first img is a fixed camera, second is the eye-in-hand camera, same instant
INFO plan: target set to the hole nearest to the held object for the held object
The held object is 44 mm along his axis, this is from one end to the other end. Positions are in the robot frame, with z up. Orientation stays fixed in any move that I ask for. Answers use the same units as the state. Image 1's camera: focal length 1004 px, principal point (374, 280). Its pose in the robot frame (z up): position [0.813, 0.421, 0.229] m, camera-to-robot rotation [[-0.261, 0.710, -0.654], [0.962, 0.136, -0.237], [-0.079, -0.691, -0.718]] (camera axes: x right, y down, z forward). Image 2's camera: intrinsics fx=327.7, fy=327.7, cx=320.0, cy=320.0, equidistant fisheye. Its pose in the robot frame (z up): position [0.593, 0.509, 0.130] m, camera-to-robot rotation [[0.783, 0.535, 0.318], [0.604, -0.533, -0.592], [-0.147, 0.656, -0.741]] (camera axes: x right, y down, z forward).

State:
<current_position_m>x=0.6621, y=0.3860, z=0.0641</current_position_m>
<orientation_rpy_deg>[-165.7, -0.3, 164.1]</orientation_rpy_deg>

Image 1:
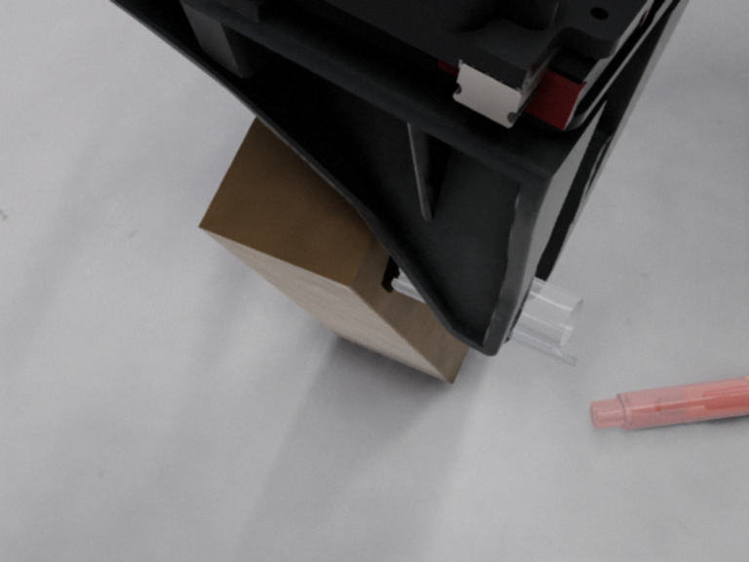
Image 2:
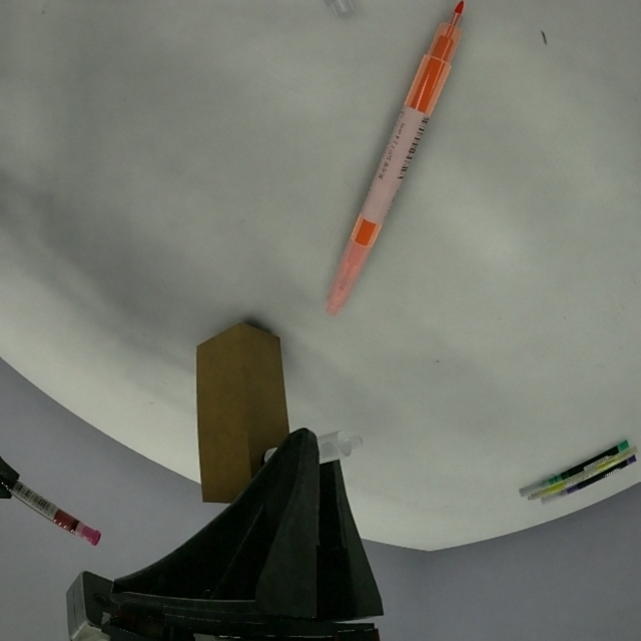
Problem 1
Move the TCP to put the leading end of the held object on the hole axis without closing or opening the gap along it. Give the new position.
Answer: x=0.6629, y=0.3858, z=0.0659
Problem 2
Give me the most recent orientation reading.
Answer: [-165.7, -0.3, 164.1]
